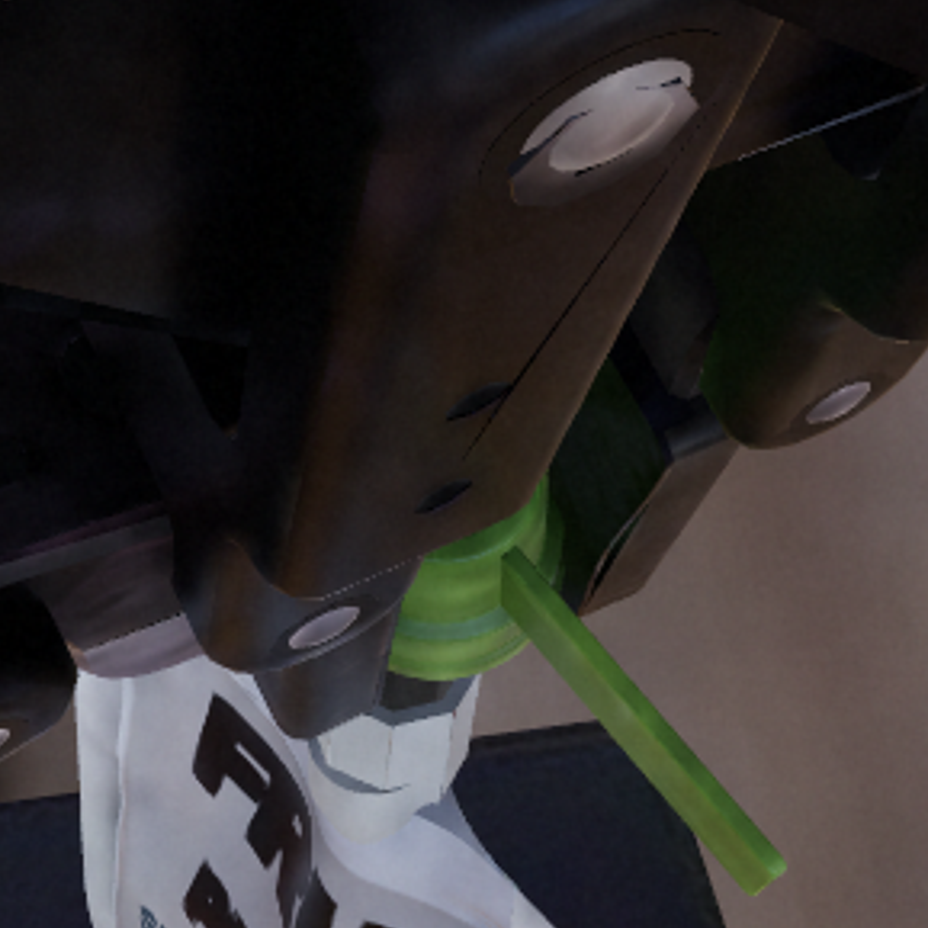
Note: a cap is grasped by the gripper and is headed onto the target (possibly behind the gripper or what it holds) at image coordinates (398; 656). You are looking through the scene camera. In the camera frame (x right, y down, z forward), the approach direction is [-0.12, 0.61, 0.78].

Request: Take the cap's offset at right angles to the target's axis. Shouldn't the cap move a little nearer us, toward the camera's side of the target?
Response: Yes

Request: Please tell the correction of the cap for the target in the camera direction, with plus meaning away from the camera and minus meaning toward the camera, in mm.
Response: -2 mm

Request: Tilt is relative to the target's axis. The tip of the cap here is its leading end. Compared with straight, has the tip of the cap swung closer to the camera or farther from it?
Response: farther

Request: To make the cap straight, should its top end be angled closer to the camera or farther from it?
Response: It should be angled farther from the camera.

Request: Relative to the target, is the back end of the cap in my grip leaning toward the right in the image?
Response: No

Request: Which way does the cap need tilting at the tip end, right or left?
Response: Left

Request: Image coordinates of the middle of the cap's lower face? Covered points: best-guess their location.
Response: [438, 559]

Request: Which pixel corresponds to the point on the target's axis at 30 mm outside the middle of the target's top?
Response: [435, 376]

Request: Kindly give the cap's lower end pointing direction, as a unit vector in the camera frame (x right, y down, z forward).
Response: [-0.04, 0.27, 0.96]

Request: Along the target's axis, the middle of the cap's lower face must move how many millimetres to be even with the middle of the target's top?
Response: 9 mm

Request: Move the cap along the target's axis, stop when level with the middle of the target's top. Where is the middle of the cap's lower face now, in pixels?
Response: [426, 636]
